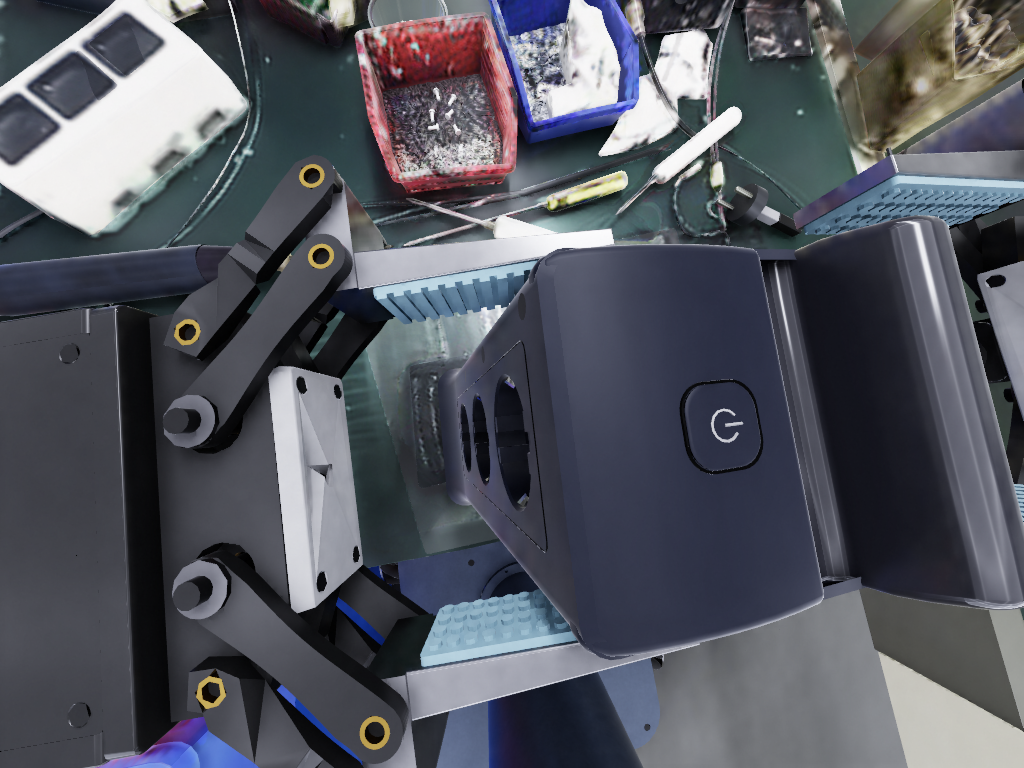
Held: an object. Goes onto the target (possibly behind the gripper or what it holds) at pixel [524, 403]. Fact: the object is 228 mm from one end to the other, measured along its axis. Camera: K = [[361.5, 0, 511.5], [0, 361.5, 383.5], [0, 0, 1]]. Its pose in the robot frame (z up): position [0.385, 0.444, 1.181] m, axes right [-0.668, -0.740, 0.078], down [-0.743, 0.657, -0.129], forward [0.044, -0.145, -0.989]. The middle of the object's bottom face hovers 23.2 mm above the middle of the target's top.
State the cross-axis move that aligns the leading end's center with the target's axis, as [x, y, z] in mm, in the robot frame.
[7.6, -23.9, 0.0]
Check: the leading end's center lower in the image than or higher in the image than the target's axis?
lower
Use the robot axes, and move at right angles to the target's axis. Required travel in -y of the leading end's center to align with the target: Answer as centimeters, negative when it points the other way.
2.39
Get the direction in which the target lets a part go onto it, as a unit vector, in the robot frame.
[0.00, 0.00, -1.00]
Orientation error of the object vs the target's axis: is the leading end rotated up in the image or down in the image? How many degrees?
0°
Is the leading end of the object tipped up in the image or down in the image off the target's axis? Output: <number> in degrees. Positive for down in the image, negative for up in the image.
0
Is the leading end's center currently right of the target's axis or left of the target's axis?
left
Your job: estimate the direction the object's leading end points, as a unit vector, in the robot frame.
[0.10, 0.11, -0.99]
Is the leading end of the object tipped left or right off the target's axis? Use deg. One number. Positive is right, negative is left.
-9
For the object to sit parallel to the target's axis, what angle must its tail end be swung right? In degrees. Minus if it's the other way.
-9
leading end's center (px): (512, 429)
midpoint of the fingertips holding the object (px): (675, 416)
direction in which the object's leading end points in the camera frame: [-0.23, 0.13, 0.97]
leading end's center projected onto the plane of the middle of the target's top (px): (509, 429)
